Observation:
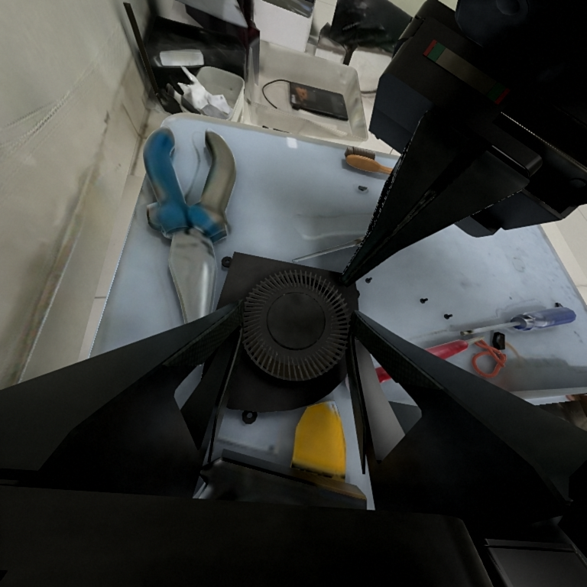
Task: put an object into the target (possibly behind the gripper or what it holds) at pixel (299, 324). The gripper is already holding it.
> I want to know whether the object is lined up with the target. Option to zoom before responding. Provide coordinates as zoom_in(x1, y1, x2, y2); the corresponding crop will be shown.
zoom_in(170, 190, 380, 400)
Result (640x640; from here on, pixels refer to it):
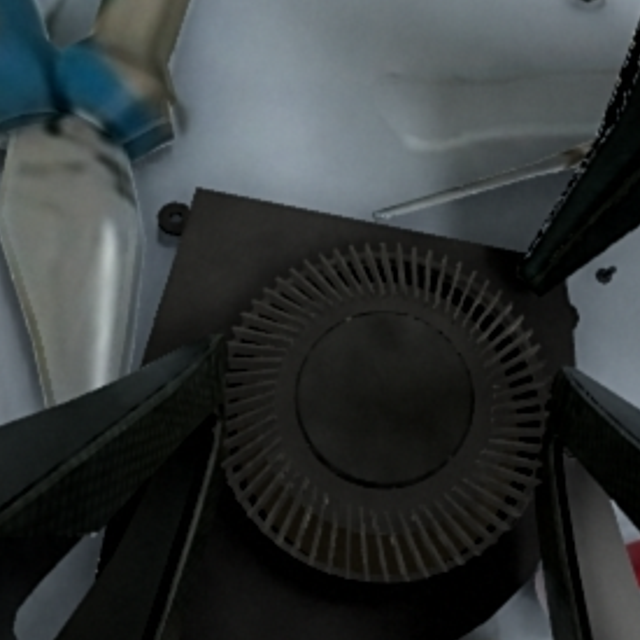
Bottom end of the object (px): (383,400)
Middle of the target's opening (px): (395,410)
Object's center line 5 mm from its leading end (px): (385,393)
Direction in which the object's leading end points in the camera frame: [-0.05, 0.38, 0.92]
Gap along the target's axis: 8.1 mm
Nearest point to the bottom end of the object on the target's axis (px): (406,401)
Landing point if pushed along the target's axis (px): (374,409)
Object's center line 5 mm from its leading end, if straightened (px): (389,394)
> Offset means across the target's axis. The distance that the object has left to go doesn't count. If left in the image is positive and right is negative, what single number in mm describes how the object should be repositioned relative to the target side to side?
-4.2 mm
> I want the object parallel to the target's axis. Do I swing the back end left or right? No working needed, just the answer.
Right
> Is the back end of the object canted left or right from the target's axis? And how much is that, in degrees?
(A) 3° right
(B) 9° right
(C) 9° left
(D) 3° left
C
